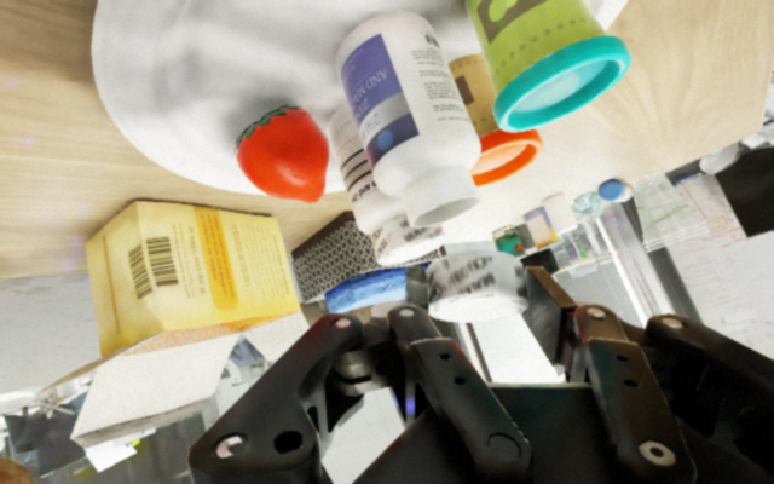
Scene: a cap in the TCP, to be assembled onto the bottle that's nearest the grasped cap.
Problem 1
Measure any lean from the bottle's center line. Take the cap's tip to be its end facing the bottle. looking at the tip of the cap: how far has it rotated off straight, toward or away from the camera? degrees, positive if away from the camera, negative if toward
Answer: +16°
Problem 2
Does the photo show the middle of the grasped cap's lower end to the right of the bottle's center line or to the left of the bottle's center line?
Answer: Right
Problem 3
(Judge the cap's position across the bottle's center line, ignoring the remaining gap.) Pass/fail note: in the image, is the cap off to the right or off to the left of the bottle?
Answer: Off to the right
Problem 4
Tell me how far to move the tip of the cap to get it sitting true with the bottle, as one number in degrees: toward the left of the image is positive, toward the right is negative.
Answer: 14°
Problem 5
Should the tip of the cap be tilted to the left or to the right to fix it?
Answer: The tip should be tilted to the left.
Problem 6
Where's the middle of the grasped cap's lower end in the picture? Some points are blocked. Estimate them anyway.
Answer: (472, 267)
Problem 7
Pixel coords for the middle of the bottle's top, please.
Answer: (445, 213)
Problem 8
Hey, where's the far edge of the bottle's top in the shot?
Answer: (448, 220)
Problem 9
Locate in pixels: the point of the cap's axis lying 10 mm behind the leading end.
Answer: (475, 291)
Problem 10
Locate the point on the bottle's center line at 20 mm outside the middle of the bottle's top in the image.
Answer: (462, 258)
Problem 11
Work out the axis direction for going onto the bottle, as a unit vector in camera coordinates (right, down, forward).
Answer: [-0.31, -0.93, 0.22]
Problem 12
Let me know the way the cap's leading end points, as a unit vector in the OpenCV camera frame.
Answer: [0.00, -0.91, 0.42]
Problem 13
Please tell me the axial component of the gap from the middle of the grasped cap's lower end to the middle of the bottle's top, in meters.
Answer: 0.0244
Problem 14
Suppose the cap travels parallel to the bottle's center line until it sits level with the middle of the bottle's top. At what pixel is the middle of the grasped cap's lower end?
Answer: (451, 212)
